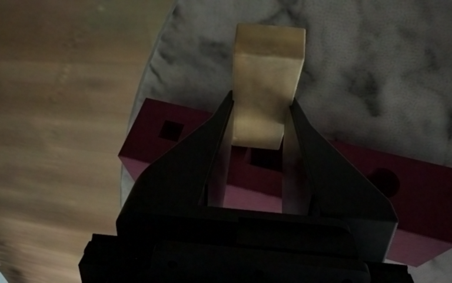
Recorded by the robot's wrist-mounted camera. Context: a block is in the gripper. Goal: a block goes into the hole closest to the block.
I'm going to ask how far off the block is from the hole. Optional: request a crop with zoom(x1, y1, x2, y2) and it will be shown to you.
zoom(140, 20, 350, 230)
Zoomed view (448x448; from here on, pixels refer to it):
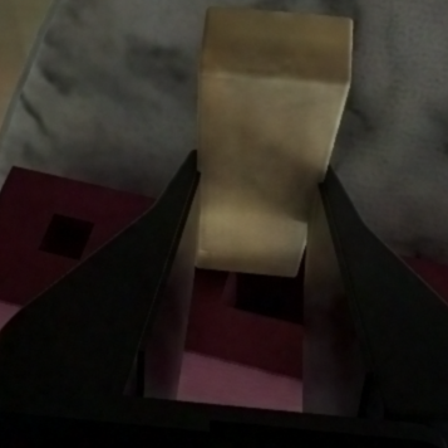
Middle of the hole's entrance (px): [280, 288]
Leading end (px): [248, 248]
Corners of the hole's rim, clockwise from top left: [236, 248], [341, 273], [327, 331], [219, 304]
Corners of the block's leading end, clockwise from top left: [201, 217], [299, 227], [296, 279], [195, 269]
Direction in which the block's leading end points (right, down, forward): [0.01, 0.43, 0.90]
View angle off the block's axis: 27°
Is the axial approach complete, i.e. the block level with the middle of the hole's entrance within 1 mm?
No
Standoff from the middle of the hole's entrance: 5.1 mm
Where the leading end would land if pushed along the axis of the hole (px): [247, 258]
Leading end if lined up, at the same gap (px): [281, 279]
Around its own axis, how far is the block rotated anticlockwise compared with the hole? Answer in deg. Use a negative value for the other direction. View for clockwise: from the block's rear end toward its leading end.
10
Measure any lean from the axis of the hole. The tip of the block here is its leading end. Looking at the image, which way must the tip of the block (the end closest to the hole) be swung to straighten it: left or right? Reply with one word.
right
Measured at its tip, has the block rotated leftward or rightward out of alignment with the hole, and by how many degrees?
Leftward, 3°
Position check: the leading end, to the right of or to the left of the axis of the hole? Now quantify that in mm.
Left, 8.5 mm
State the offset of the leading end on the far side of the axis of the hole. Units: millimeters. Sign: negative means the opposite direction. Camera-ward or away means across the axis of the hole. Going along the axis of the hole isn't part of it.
8.0
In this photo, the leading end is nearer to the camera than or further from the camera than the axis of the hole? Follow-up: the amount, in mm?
Further, 8.0 mm
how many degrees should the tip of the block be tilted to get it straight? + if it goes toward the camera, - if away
+3°
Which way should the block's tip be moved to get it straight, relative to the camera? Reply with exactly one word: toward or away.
toward
